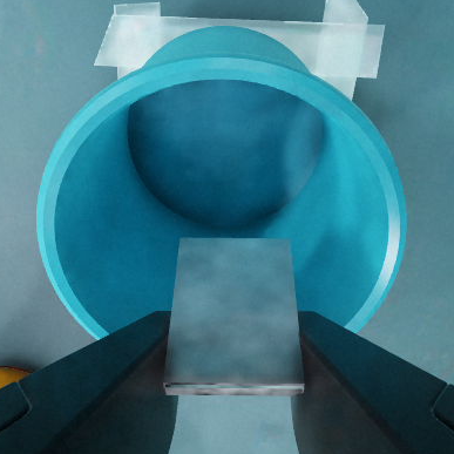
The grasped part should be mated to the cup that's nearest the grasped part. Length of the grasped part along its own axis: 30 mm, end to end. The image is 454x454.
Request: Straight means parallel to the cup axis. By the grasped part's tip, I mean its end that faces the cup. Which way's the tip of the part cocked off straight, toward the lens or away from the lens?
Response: Toward
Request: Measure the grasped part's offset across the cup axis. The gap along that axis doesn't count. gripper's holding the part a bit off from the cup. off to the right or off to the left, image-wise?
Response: to the right
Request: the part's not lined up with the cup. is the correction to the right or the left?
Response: to the left
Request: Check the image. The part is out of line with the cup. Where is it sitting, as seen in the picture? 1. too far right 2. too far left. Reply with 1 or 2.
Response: 1
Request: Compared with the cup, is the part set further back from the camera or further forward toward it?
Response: Further back
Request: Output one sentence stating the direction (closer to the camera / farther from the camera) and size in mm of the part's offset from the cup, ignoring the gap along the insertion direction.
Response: The part is 5.8 mm farther from the camera.
